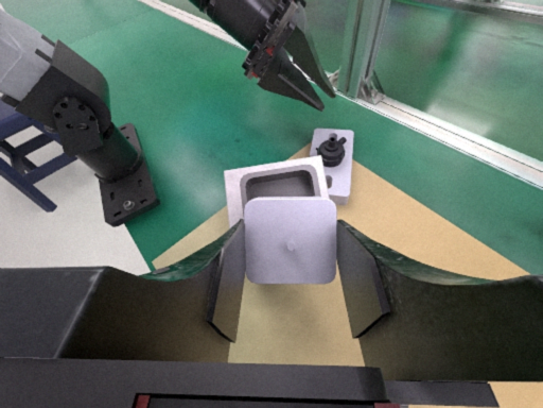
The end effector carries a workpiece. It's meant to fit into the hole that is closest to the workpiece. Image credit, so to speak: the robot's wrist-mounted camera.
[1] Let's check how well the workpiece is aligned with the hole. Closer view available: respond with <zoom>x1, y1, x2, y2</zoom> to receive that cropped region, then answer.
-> <zoom>180, 110, 440, 370</zoom>
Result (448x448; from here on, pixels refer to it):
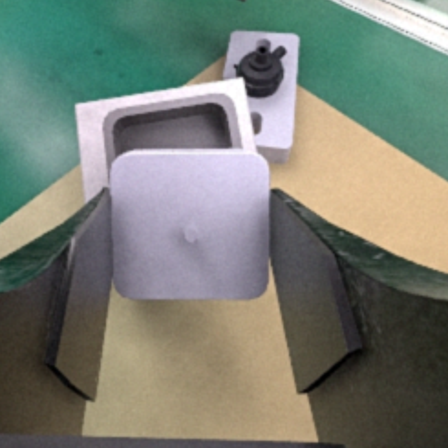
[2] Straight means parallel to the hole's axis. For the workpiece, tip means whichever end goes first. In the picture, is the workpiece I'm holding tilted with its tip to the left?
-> Yes
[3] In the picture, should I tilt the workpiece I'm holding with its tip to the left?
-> No
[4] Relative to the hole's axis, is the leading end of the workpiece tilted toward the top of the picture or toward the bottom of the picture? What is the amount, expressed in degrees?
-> Up, 15°
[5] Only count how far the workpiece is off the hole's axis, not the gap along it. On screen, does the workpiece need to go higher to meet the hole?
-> Yes
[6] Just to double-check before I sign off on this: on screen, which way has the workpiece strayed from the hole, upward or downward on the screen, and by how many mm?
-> Downward, 25.3 mm
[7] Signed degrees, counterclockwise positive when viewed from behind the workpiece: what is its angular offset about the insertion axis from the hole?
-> -8
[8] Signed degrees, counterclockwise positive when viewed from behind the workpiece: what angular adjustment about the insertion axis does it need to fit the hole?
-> +8
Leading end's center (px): (187, 214)
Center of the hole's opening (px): (174, 162)
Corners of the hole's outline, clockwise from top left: (110, 118), (224, 100), (243, 210), (123, 227)
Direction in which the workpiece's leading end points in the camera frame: [0.04, -0.08, 1.00]
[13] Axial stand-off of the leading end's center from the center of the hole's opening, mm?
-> Unclear when looking along the axis: about 11 to 31 mm. A look from the side would help.
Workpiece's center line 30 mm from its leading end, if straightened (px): (186, 210)
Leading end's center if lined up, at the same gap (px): (172, 152)
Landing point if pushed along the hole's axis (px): (188, 216)
